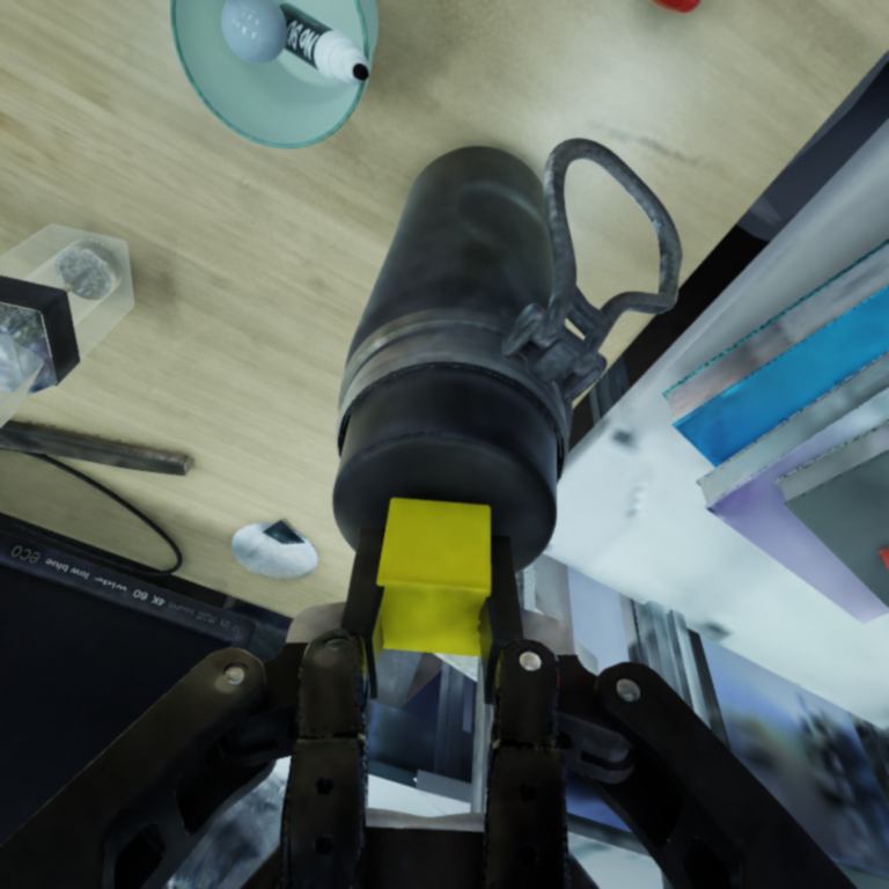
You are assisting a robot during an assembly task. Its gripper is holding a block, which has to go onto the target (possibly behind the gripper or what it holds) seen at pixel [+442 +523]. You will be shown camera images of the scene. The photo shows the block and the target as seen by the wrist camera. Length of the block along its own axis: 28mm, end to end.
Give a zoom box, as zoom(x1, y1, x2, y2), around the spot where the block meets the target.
zoom(190, 230, 650, 690)
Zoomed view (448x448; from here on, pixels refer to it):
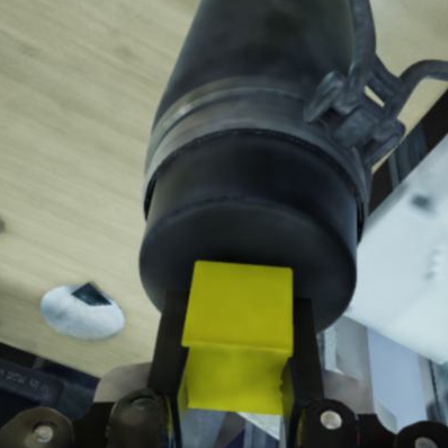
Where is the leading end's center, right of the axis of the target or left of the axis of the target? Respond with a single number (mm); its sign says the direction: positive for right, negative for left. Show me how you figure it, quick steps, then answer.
Leading end at (243, 296), target at (246, 285)
Gap along the axis ≈ 4.9 mm
Pushed straight on, it lands at (244, 284)
Its miss has a component of 1.6 px left
Scale that way ≈ 3.45 px/mm
Offset = 1.6 / 3.45 = 0.5 mm
=> -0.5
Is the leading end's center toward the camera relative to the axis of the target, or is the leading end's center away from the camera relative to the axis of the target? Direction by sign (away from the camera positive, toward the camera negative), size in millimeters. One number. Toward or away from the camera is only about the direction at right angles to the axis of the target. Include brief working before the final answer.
Leading end at (243, 296), target at (246, 285)
Gap along the axis ≈ 4.9 mm
Pushed straight on, it lands at (244, 284)
Its miss has a component of 1.2 px toward the camera
Scale that way ≈ 2.38 px/mm
Offset = 1.2 / 2.38 = 0.5 mm
=> -0.5
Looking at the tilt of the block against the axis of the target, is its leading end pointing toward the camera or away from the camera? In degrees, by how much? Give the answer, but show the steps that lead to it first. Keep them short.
If it were straight, the block would be seen about 48° from end-on
It's seen about 47° from end-on
Its back end leans 48 - 47 = 1° toward the camera, so its leading end points away from the camera
=> away, 1°
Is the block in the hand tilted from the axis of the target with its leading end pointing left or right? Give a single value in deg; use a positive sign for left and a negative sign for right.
0
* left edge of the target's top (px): (140, 273)
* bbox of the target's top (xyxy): [140, 203, 352, 351]
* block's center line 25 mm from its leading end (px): (236, 370)
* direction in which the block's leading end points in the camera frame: [0.07, -0.62, 0.78]
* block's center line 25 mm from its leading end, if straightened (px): (235, 371)
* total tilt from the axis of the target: 1°
